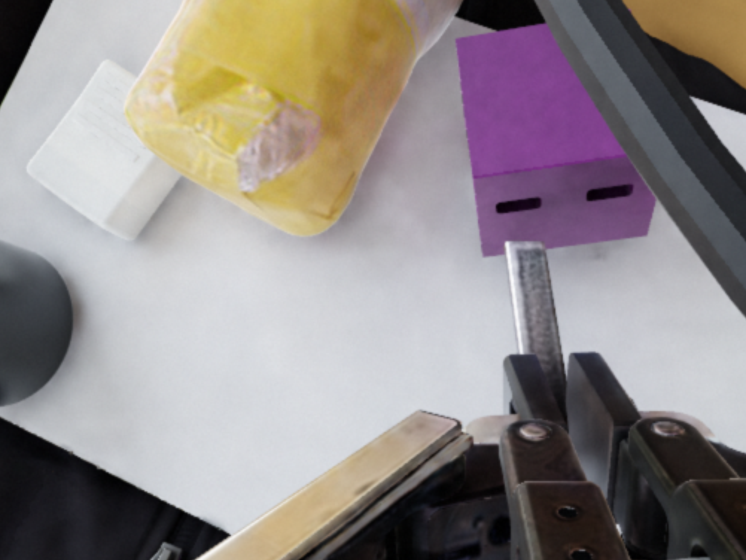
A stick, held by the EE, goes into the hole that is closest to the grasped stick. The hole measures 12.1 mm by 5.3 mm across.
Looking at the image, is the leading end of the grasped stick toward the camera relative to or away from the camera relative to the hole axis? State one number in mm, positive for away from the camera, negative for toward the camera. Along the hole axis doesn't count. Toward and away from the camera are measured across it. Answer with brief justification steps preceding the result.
Leading end at (523, 243), hole at (518, 205)
Gap along the axis ≈ 10.7 mm
Pushed straight in, it lands at (518, 210)
Its miss has a component of 4.4 px away from the camera
Scale that way ≈ 2.1 px/mm
Offset = 4.4 / 2.1 = 2.1 mm
Answer: 2.1

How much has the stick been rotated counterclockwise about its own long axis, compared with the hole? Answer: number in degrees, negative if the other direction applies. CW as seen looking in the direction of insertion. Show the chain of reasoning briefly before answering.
Across its leading end, its midline runs from (503, 243) to (543, 243)
Matched to the hole, that would run from (503, 245) to (544, 240)
So it's rolled about 13° clockwise
Answer: -13

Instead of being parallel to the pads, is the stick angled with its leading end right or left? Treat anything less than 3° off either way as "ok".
ok

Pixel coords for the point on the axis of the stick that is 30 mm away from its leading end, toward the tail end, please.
(538, 346)

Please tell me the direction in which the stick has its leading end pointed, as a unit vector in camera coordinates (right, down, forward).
[-0.04, -0.89, 0.45]

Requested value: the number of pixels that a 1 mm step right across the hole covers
3.8

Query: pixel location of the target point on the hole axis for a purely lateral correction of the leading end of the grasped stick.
(523, 238)
